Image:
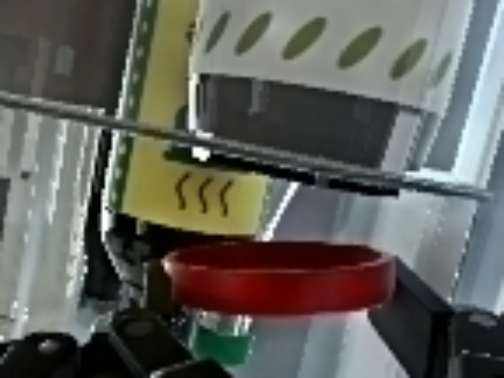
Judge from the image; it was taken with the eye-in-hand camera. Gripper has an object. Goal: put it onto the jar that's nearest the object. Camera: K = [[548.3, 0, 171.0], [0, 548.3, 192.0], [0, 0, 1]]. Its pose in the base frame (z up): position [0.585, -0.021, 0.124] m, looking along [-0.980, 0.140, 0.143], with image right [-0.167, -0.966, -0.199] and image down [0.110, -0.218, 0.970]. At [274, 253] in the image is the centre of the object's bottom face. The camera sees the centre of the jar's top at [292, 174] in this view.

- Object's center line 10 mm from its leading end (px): [275, 288]
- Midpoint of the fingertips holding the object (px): [266, 281]
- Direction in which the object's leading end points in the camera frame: [-0.03, -1.00, -0.02]
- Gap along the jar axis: 0.0235 m
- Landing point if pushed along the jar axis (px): [292, 174]

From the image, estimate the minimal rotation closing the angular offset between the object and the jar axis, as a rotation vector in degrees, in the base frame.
[-14, -5, 0]

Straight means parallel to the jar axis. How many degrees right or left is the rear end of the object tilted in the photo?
15° right.

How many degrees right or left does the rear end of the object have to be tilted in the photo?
15° left.

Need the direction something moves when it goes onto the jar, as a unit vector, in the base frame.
[0.00, 0.00, -1.00]

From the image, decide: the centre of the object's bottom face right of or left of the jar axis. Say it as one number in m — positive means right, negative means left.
0.0000

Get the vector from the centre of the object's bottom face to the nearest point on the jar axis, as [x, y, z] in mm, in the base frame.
[-0.4, 0.0, 0.0]

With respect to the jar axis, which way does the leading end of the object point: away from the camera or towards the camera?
Away

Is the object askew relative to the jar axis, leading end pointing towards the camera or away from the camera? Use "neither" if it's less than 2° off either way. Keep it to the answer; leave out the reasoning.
Away
